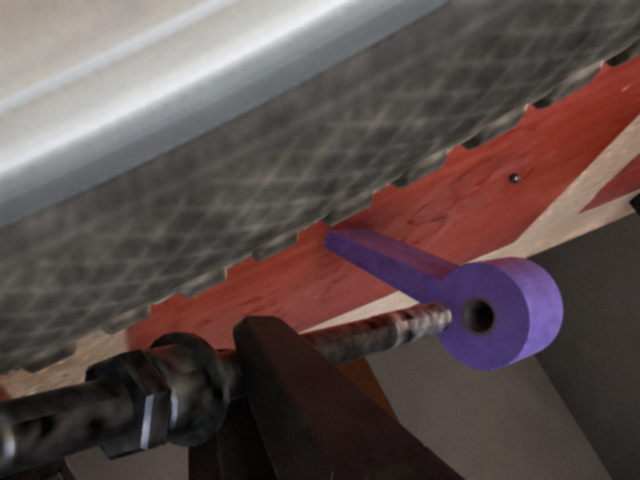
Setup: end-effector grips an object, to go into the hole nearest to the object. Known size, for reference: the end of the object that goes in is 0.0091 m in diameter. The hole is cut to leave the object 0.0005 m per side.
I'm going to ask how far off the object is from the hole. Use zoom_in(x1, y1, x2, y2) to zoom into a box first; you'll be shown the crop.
zoom_in(360, 240, 540, 420)
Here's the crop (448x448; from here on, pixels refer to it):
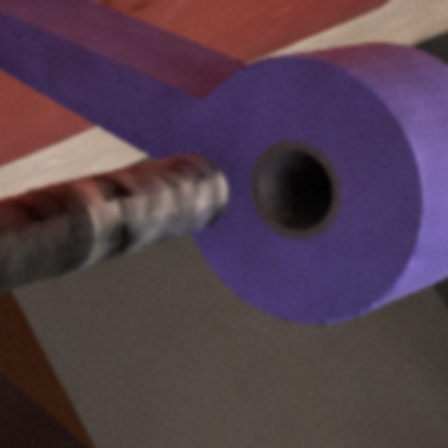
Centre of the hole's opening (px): [295, 190]
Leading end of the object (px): [197, 190]
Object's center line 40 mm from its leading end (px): [43, 233]
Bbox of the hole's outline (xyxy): [258, 149, 332, 230]
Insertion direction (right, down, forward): [0.65, -0.05, 0.76]
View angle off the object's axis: 24°
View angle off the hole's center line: 29°
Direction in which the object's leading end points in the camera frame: [0.54, -0.01, 0.84]
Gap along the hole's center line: 16 mm
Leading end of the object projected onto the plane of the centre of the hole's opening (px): [262, 173]
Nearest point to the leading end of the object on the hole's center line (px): [230, 208]
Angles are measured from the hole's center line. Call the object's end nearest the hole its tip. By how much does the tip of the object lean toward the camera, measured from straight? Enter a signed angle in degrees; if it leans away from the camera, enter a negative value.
-8°
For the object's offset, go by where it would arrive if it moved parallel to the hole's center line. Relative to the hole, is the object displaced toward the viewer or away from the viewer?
Away from the viewer
